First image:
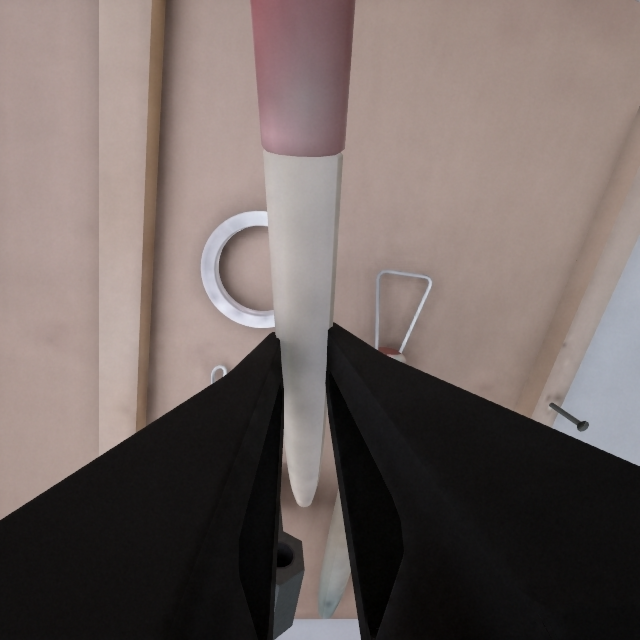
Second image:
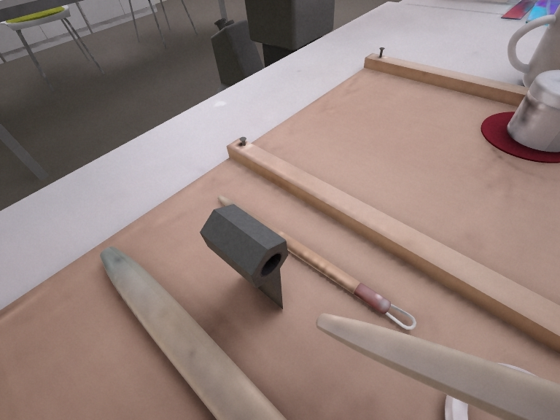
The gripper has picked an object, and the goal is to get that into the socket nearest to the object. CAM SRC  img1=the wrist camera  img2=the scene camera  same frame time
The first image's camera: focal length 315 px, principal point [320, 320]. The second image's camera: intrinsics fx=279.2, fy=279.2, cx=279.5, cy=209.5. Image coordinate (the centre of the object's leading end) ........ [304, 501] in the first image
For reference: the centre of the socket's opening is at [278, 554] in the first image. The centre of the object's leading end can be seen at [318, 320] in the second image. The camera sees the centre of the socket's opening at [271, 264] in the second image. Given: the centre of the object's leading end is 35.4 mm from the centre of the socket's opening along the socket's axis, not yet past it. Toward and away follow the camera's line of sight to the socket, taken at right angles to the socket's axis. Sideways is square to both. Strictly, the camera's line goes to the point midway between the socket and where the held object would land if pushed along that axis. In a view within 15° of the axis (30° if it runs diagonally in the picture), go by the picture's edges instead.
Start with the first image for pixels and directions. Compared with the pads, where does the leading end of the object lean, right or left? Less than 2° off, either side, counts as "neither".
neither
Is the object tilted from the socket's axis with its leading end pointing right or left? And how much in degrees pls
6° right
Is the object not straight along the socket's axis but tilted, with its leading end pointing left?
No
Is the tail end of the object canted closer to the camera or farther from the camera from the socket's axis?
Closer
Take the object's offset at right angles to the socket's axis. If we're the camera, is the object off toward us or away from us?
away from us
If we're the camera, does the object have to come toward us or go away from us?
toward us
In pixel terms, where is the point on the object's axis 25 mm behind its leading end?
[303, 476]
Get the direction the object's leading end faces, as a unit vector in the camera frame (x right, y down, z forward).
[-0.03, 0.78, 0.63]
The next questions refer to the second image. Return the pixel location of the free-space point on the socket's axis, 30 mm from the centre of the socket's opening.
[318, 300]
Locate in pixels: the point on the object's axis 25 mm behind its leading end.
[374, 341]
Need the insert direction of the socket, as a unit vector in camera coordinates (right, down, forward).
[-0.74, -0.47, 0.48]
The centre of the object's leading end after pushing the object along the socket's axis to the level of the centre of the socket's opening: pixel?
[261, 273]
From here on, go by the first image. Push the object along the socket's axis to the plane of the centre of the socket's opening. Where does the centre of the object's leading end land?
[292, 556]
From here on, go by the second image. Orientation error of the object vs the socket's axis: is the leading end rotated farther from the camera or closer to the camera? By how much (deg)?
18° farther
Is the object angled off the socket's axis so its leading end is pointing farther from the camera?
Yes
